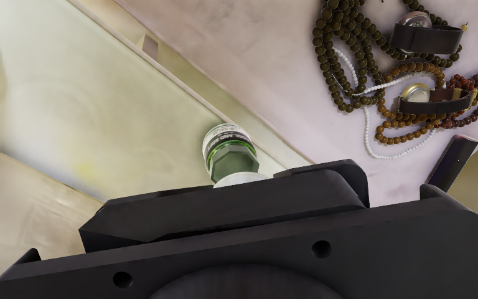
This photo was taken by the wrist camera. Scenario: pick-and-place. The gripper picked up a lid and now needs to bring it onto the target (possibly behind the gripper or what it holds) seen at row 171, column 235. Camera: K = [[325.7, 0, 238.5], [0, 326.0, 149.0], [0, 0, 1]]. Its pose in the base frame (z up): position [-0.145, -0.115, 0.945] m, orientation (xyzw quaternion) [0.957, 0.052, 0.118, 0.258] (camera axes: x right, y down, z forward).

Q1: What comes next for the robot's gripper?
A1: Swing the lid's rear end 9.5° right and 5.3° to the near side, pivoting on its leading end. Then push it straight on.
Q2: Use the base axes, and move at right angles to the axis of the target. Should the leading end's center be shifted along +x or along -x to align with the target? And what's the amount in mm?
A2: -x, 0.2 mm
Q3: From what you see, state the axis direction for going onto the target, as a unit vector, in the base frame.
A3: [0.00, 0.00, -1.00]
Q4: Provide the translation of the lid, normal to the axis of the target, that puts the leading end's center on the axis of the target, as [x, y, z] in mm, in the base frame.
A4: [-0.2, -0.4, 0.0]
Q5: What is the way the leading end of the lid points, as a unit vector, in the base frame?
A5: [0.11, 0.15, -0.98]
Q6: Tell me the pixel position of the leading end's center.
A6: [244, 196]
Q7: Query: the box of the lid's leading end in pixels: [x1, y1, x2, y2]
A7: [210, 171, 277, 218]
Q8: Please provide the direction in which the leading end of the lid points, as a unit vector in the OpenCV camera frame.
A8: [-0.06, -0.62, 0.78]
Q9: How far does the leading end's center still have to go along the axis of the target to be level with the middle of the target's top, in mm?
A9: 21.6 mm
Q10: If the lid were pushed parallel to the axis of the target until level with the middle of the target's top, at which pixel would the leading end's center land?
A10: [235, 171]
